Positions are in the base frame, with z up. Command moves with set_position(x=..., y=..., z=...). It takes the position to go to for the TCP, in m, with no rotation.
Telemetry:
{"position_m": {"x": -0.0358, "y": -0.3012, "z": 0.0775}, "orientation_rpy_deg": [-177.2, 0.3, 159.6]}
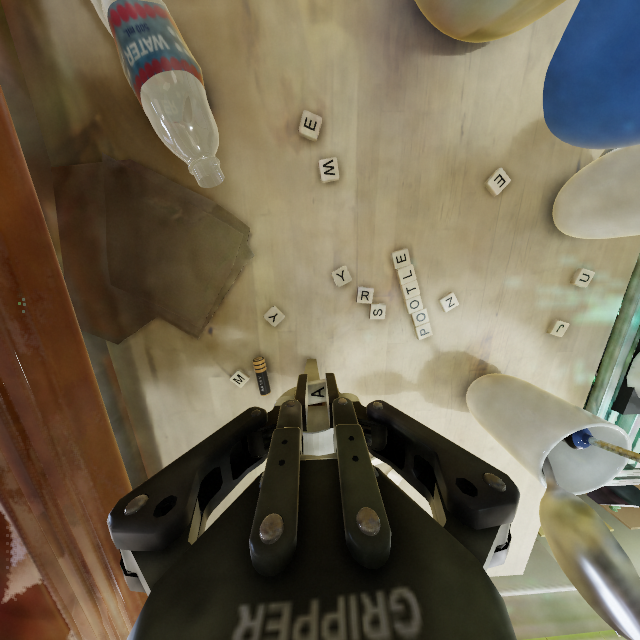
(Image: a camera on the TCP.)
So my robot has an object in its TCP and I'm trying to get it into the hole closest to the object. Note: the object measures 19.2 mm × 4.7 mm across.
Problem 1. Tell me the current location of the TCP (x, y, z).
{"x": -0.0358, "y": -0.3012, "z": 0.0775}
